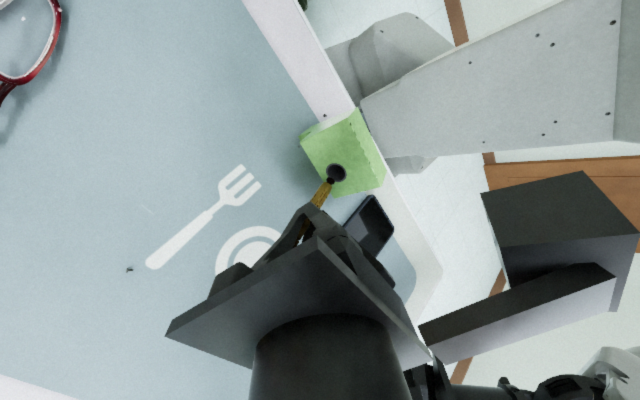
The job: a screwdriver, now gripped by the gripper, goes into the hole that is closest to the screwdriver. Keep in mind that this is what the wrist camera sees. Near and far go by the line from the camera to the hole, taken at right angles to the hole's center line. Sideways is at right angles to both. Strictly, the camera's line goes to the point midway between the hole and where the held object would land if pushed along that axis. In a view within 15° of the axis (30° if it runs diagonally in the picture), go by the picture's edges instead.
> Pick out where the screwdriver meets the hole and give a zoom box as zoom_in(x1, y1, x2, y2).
zoom_in(290, 120, 390, 220)
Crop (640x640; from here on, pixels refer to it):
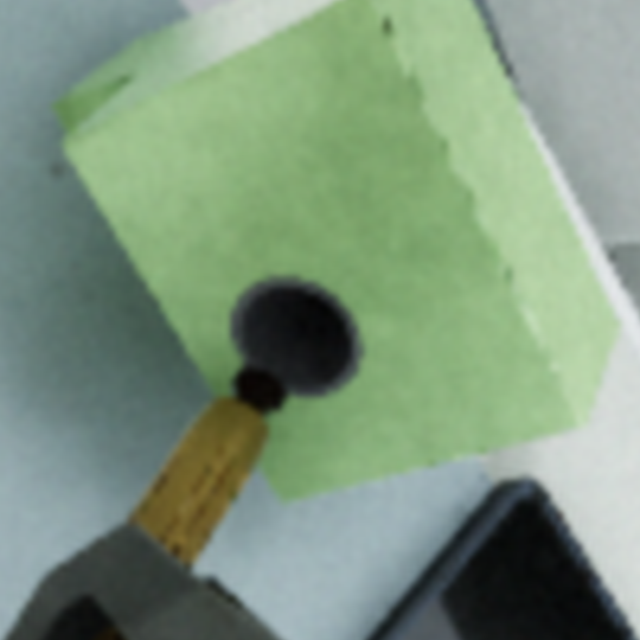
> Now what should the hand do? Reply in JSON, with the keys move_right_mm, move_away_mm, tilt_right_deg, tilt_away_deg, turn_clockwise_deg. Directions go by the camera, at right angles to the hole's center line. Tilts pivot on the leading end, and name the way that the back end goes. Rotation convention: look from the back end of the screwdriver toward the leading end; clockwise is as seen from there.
{"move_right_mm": 0.2, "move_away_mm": -8.9, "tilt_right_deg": 0, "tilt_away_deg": -18, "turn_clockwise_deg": 0}
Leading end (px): (262, 385)
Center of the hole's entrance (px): (295, 338)
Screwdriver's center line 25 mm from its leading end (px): (174, 519)
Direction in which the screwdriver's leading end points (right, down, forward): [0.49, -0.75, 0.45]
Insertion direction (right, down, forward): [0.39, -0.60, 0.70]
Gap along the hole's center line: 1.2 mm
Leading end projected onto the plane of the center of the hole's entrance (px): (265, 380)
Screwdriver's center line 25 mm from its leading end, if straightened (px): (193, 489)
